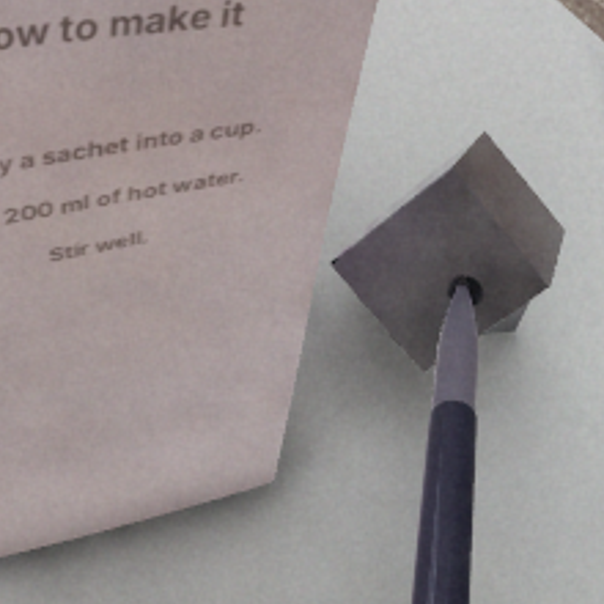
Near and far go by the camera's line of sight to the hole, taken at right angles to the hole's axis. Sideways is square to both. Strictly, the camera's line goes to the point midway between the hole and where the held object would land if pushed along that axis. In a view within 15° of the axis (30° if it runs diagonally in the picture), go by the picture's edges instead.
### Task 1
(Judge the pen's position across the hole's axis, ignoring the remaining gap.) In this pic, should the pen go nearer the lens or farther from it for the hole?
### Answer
Farther

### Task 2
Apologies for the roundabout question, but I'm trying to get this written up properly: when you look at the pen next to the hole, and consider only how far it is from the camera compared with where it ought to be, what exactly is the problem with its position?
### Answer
It's too close to the camera

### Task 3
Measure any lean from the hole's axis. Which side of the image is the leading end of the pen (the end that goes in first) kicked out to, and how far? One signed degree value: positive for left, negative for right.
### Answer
14°

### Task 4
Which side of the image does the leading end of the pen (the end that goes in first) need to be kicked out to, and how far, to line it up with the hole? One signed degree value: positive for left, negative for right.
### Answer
-14°

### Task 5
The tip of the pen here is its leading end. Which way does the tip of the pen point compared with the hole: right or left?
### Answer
Left

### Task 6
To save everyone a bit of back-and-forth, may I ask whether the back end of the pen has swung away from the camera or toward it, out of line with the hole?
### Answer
Away
